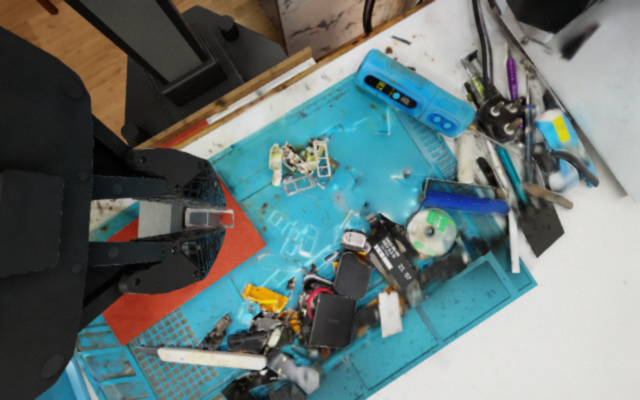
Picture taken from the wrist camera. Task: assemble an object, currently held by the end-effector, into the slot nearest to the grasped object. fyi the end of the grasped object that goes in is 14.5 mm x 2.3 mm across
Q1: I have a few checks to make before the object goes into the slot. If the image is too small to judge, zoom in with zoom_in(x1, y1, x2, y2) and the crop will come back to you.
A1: zoom_in(150, 160, 250, 260)
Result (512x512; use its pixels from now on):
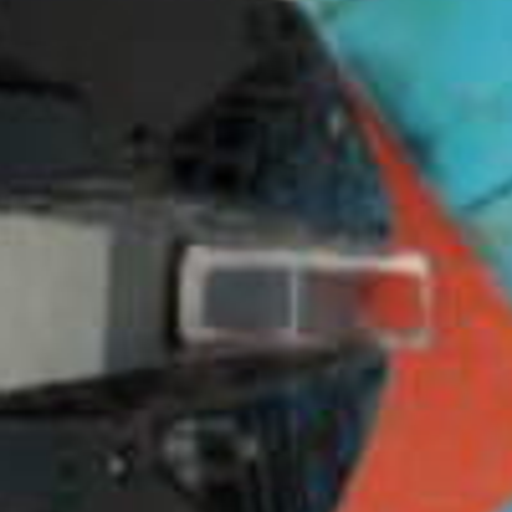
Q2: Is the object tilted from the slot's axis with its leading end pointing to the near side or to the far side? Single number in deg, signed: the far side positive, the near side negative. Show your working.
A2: Leading end at x=182, y=293
30 mm back along its center line: x=385, y=300
If it were straight, that would be at x=380, y=300
The difference has a component of 5.6 px to the far side
At about 2.55 px/mm, that's 5.6 / 2.55 = 2.2 mm
Its rear end leans asin(2.2 / 30) = 4° that way, so its leading end points to the near side
=> -4
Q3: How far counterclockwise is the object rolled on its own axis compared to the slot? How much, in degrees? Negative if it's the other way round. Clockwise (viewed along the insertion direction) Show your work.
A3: Across its leading end, its midline runs from x=180, y=337 to x=184, y=248
Matched to the slot, that would run from x=180, y=338 to x=184, y=248
So it's rolled about 2° counterclockwise
=> 2
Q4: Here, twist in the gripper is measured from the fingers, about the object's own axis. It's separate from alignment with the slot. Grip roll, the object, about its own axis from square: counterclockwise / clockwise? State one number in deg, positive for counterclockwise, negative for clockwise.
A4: 4
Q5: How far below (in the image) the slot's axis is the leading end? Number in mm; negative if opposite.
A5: -0.3
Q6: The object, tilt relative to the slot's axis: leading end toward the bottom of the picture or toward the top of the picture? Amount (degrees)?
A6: 0°
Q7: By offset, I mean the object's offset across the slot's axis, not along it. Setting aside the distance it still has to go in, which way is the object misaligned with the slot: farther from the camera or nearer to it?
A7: Nearer
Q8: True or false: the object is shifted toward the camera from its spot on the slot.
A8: True
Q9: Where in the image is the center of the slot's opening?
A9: x=177, y=294
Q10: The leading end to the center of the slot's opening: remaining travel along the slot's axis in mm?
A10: 2.1 mm
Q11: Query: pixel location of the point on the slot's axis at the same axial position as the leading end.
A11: x=190, y=295
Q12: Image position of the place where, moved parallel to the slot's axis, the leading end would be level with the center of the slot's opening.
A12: x=169, y=292
